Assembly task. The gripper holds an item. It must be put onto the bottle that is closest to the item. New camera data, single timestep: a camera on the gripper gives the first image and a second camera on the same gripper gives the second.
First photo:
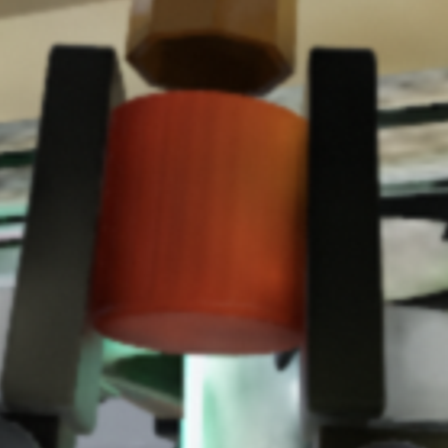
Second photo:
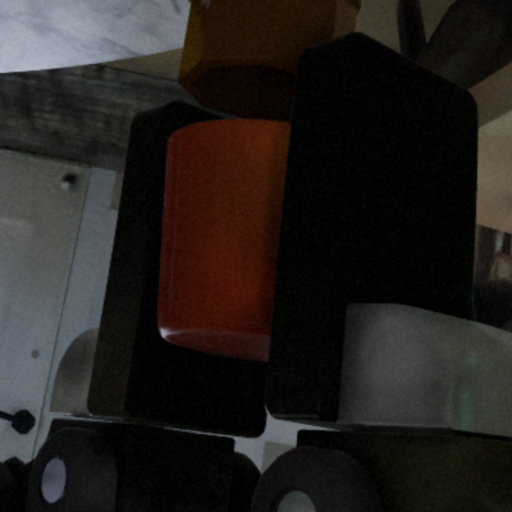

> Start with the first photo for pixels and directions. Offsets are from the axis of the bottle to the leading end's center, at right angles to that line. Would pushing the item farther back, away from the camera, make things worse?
Yes
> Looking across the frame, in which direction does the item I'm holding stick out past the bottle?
To the right.
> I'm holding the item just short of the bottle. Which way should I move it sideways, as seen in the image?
Left.
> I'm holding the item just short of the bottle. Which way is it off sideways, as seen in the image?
Right.
